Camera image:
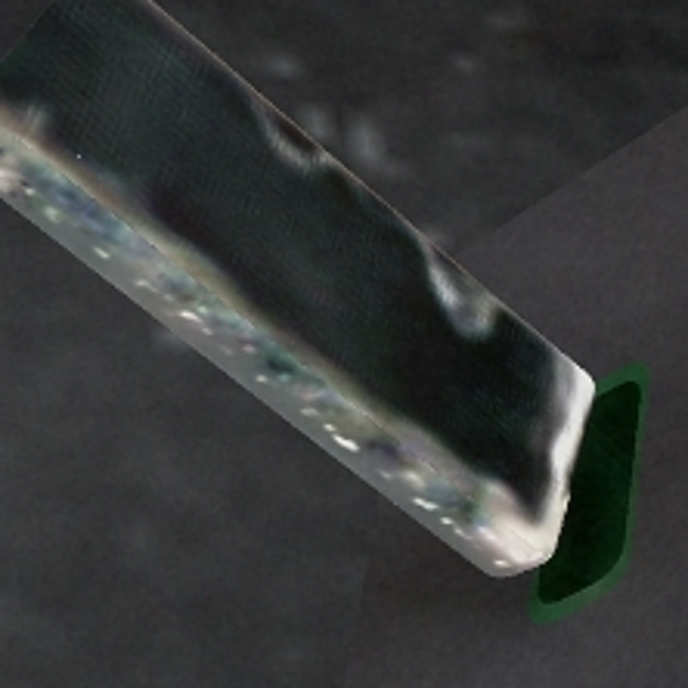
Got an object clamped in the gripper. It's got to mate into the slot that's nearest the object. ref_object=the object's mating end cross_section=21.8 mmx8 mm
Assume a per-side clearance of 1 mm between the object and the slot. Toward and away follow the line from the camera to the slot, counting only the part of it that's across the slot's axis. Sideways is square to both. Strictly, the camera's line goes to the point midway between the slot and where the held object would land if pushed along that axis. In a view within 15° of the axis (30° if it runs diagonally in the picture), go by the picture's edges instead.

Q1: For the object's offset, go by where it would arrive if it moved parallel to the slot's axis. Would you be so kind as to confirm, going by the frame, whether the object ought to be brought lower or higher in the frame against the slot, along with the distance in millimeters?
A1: Higher, 1.6 mm

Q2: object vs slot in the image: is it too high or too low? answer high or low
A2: low

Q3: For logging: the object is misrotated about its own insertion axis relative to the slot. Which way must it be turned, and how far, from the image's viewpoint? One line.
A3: counterclockwise 8 degrees

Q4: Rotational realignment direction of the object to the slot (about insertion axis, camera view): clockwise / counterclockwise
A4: counterclockwise

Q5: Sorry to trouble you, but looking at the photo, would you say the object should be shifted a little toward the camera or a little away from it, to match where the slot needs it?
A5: toward

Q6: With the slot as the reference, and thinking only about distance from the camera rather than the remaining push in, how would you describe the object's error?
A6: Further from the camera than the target

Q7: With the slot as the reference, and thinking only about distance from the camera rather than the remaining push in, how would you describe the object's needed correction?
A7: Closer to the camera
